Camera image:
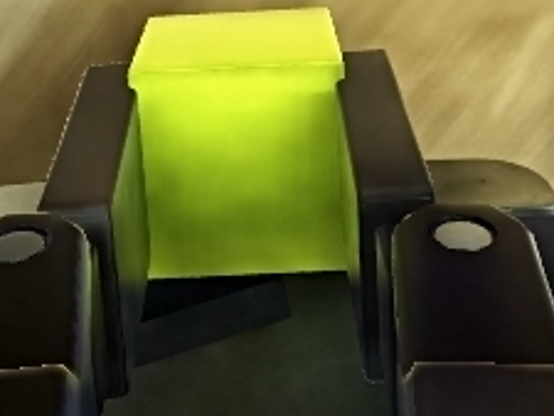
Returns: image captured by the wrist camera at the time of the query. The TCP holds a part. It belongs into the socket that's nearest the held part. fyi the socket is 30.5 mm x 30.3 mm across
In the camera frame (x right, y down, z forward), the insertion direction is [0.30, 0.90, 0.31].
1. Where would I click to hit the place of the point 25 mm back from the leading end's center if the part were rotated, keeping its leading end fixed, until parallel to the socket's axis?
[190, 65]
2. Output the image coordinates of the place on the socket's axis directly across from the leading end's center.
[159, 252]
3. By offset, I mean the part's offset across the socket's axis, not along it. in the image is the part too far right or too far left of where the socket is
too far right
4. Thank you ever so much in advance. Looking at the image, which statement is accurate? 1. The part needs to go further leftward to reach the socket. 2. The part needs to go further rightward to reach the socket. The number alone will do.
1
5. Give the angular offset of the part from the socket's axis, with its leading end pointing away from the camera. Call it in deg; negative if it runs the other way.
-5
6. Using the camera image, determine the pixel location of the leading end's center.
[248, 228]
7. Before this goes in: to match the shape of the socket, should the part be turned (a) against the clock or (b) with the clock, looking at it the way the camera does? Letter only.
a
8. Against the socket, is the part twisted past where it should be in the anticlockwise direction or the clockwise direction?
clockwise
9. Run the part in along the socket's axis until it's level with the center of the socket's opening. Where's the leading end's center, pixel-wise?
[258, 256]
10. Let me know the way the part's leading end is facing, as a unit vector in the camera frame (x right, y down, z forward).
[0.06, 0.98, 0.19]
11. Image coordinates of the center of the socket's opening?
[170, 280]
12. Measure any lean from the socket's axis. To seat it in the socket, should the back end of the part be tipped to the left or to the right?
left
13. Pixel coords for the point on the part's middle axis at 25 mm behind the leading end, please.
[237, 47]
